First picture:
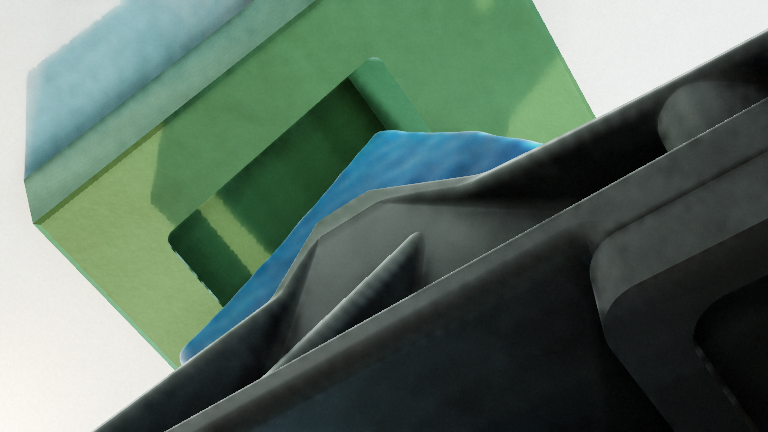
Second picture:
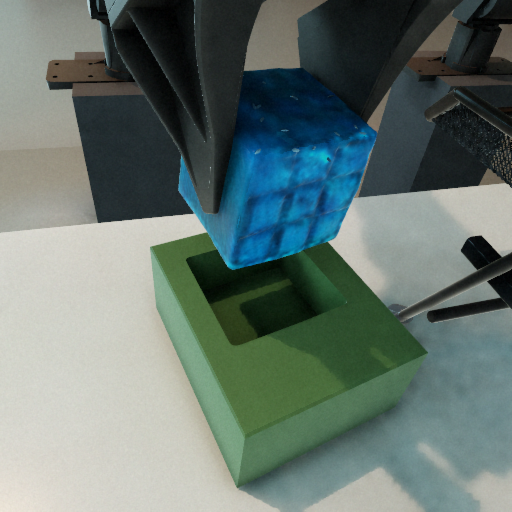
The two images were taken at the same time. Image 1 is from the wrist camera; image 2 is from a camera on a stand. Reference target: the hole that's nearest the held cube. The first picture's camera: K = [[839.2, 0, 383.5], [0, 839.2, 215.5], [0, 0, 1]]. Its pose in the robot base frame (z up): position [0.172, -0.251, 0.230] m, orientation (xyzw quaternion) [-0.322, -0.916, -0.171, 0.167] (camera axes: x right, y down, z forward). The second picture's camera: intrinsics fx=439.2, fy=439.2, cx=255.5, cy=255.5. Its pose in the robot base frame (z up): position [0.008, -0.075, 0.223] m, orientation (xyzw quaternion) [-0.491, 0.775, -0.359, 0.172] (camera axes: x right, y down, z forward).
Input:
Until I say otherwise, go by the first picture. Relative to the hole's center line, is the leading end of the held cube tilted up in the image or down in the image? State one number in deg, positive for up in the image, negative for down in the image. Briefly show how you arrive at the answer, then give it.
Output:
Leading end at (378, 338)
10 mm back along its center line: (403, 350)
If it were straight, that would be at (401, 356)
The difference has a component of 5.5 px up in the image
At about 5.06 px/mm, that's 5.5 / 5.06 = 1.1 mm
Its back end leans asin(1.1 / 10) = 6° that way, so its leading end points down in the image
Final answer: -6
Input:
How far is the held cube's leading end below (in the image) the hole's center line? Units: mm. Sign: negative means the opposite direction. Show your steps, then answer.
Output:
Leading end at (378, 338), hole at (355, 248)
Gap along the axis ≈ 35.5 mm
Pushed straight in, it lands at (316, 287)
Its miss has a component of 34.1 px down in the image
Scale that way ≈ 4.1 px/mm
Offset = 34.1 / 4.1 = 8.3 mm
Final answer: +8.3
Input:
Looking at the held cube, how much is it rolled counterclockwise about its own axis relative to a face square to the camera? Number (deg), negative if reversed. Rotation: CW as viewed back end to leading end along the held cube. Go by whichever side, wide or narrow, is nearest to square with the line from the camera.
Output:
-19
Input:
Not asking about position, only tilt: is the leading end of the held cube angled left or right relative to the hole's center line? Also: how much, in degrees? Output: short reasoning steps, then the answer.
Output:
Leading end at (378, 338)
10 mm back along its center line: (403, 350)
If it were straight, that would be at (401, 356)
The difference has a component of 3.1 px right
At about 4.94 px/mm, that's 3.1 / 4.94 = 0.6 mm
Its back end leans asin(0.6 / 10) = 3° that way, so its leading end points left
Final answer: Left, 3 degrees
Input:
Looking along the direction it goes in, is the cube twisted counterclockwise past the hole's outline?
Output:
Yes.
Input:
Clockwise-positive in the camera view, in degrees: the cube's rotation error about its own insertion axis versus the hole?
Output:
-3°
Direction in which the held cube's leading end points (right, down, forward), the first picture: [-0.47, -0.09, 0.88]
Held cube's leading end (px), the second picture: (257, 214)
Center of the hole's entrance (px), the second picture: (264, 280)
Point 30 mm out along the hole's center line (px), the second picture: (270, 238)
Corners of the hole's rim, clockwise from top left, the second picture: (183, 258), (287, 229), (349, 303), (232, 347)
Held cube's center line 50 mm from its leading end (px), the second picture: (279, 126)
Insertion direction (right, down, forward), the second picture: [-0.09, 0.73, 0.68]
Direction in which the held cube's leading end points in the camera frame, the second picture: [-0.18, 0.66, 0.73]
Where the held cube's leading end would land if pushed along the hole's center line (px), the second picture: (251, 265)
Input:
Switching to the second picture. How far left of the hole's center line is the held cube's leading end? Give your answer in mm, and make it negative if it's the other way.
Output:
+7.8
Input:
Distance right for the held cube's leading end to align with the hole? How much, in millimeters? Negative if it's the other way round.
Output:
+7.8
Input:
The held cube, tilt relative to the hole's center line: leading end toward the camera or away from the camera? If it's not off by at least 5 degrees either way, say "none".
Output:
none
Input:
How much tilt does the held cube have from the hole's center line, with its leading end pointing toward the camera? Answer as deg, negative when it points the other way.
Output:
-4
